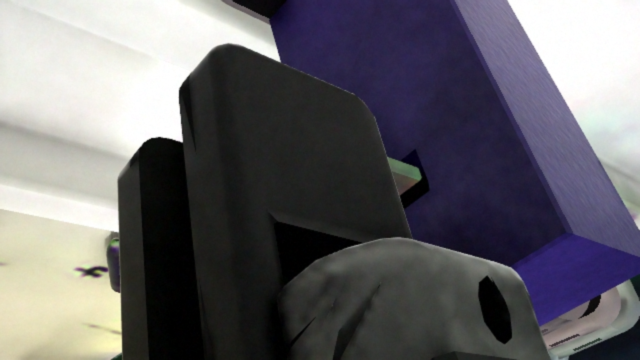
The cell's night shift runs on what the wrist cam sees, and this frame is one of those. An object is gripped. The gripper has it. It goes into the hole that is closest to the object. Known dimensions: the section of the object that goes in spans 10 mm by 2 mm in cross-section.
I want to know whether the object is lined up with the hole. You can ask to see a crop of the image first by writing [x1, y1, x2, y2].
[320, 0, 620, 300]
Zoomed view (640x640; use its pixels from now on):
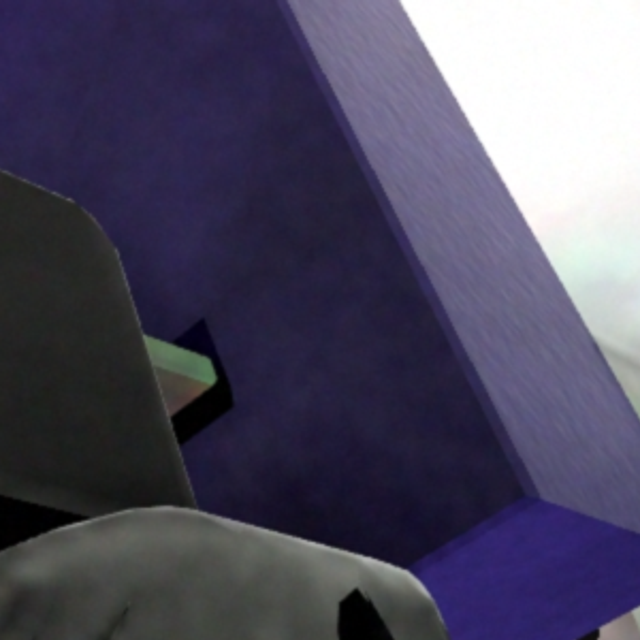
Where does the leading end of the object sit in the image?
(157, 413)
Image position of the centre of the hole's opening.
(140, 420)
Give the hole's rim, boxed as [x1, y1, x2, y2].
[54, 317, 237, 520]
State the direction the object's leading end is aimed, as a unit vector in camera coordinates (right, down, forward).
[0.74, 0.22, 0.63]
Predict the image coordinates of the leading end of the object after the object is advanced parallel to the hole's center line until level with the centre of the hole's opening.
(208, 429)
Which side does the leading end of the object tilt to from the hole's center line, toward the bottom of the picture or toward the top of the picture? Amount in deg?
Up, 0.3 degrees
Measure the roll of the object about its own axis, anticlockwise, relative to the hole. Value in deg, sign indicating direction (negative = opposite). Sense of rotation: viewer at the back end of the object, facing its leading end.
-1.1
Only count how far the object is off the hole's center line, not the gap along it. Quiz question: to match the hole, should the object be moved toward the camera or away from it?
Away from it
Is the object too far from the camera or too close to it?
Too close to the camera, by 6.1 mm.
